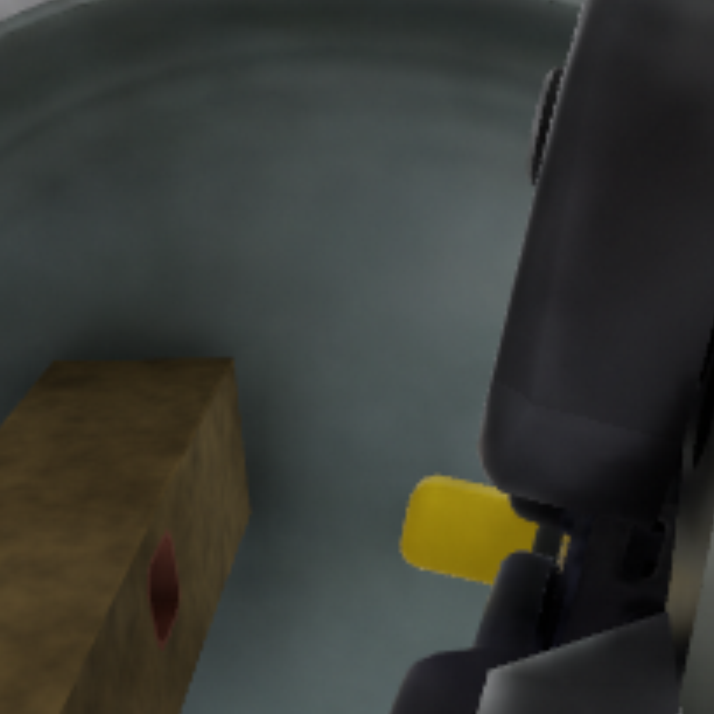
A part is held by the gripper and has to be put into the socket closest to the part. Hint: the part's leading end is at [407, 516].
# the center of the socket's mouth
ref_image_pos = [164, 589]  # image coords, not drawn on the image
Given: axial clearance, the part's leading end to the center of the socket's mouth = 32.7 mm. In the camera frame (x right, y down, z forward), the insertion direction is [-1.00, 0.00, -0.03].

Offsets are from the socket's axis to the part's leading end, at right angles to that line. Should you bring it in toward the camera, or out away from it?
Out away from it
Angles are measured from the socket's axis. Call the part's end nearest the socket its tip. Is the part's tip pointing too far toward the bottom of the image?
No
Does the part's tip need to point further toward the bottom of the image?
Yes
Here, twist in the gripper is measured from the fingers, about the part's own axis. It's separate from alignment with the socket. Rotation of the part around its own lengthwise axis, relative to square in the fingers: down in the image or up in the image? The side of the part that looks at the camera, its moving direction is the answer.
Up
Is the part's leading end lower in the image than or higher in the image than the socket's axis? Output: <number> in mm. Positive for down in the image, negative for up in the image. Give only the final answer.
-10
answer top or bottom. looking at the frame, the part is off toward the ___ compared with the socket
top
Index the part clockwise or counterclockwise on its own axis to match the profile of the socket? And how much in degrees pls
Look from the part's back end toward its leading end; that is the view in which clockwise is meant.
Counterclockwise, 19°
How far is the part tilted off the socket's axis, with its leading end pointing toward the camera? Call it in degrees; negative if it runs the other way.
1
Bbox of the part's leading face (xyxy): [394, 470, 420, 563]
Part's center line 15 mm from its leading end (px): [524, 542]
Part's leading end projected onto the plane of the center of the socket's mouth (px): [156, 515]
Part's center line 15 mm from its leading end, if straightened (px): [526, 516]
